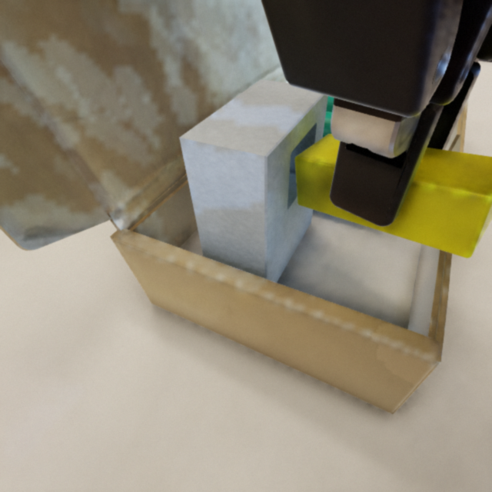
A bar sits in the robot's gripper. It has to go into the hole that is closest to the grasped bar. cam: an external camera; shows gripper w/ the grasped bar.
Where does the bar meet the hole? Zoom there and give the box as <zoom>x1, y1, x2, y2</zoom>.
<zoom>202, 0, 492, 290</zoom>
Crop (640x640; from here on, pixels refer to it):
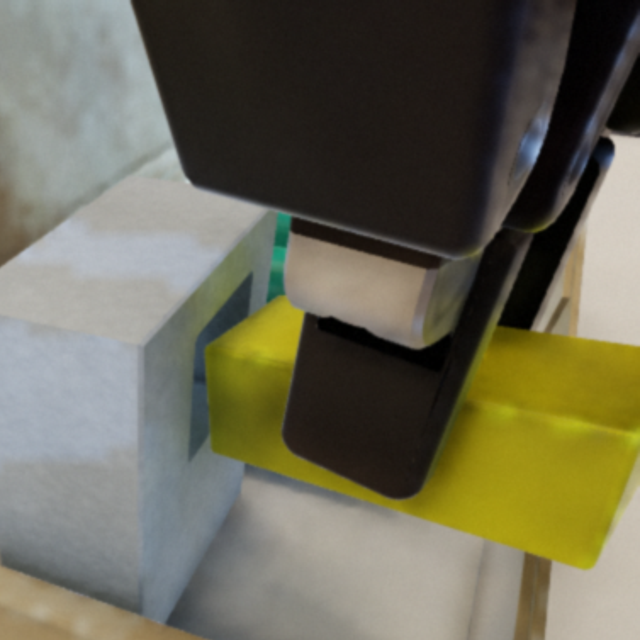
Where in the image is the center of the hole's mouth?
(220, 367)
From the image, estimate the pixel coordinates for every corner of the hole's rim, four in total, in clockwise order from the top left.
(253, 267), (239, 389), (187, 466), (195, 338)
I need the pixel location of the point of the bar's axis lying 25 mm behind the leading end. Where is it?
(377, 404)
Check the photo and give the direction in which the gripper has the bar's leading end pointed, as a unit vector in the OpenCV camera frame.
[-0.73, -0.34, 0.60]
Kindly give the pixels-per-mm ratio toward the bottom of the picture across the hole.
5.7
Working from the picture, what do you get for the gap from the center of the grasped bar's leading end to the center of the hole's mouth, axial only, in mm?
4.4
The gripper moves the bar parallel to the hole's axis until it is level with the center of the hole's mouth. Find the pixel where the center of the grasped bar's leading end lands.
(220, 368)
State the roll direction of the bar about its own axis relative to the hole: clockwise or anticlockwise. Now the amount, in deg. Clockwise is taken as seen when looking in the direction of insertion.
0°
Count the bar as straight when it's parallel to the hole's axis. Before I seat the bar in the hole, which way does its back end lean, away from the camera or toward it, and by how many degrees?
Toward the camera, by 17 degrees.
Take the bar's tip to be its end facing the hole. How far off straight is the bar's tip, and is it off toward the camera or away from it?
17°, away from the camera
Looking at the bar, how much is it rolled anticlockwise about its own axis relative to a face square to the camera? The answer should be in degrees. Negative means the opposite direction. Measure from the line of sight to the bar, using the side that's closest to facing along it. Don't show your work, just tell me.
+32
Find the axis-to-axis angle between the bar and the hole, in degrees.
17
